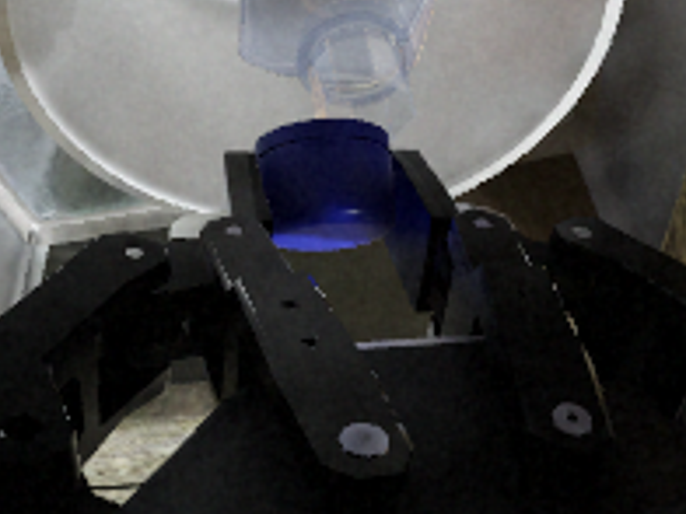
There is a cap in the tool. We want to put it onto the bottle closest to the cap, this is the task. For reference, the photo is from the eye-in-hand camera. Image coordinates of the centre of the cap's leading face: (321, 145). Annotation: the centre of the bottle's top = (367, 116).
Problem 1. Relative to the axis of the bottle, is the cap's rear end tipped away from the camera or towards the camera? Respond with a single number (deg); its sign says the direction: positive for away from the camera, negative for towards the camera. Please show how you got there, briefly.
If it were straight, the cap would be seen about 48° from end-on
It's seen about 69° from end-on
Its rear end leans 69 - 48 = 21° away from the camera, so its leading end points towards the camera
Final answer: 21

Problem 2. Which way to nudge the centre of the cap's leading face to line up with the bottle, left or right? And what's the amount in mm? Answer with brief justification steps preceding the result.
Leading end at (321, 145), bottle at (367, 116)
Gap along the axis ≈ 11.6 mm
Pushed straight on, it lands at (316, 109)
Its miss has a component of 48.8 px left
Scale that way ≈ 4.08 px/mm
Offset = 48.8 / 4.08 = 12.0 mm
Final answer: right, 12.0 mm

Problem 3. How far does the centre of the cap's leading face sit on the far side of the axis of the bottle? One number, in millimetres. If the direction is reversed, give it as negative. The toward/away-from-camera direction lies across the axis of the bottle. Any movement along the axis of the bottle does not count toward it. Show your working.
Leading end at (321, 145), bottle at (367, 116)
Gap along the axis ≈ 11.6 mm
Pushed straight on, it lands at (316, 109)
Its miss has a component of 14.8 px towards the camera
Scale that way ≈ 2.88 px/mm
Offset = 14.8 / 2.88 = 5.1 mm
Final answer: -5.1
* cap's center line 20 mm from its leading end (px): (327, 229)
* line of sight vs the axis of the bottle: 46°
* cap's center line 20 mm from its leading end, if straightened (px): (329, 214)
